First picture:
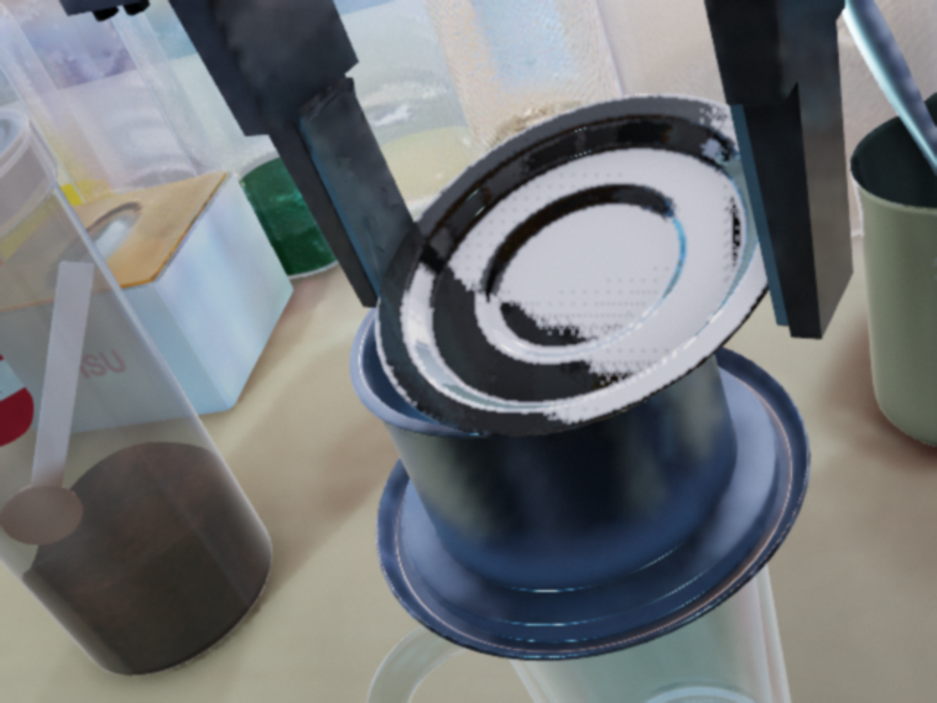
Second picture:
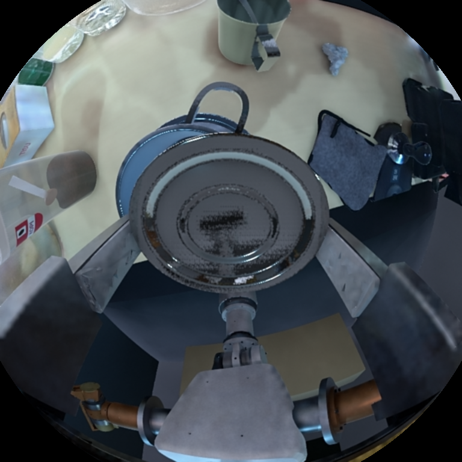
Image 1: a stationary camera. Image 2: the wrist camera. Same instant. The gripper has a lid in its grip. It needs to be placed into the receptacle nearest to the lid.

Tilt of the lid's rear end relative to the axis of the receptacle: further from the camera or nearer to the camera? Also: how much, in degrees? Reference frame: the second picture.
13° further

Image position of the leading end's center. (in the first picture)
[584, 276]

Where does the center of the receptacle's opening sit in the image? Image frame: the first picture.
[519, 306]

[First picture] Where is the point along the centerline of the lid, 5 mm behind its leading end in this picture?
[573, 257]

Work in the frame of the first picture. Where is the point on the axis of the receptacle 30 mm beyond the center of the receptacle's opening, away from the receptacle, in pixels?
[469, 171]

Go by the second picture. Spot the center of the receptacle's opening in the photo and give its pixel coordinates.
[182, 205]

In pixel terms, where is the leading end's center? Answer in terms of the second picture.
[228, 228]

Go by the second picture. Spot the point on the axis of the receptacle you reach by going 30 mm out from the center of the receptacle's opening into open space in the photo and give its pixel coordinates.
[161, 238]

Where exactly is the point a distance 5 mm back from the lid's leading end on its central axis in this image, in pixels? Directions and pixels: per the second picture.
[228, 236]

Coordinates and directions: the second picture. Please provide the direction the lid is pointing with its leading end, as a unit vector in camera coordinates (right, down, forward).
[0.01, -0.65, 0.76]

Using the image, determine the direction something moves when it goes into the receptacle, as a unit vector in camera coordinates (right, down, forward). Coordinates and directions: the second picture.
[-0.02, -0.46, 0.89]

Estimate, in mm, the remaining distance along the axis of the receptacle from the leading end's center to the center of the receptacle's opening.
12 mm

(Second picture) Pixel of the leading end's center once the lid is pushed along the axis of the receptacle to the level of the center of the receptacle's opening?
[228, 216]

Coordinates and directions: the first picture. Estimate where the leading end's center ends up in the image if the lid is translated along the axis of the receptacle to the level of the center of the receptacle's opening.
[602, 331]

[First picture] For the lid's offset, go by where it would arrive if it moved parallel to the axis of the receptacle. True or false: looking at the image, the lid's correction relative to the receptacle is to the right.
False
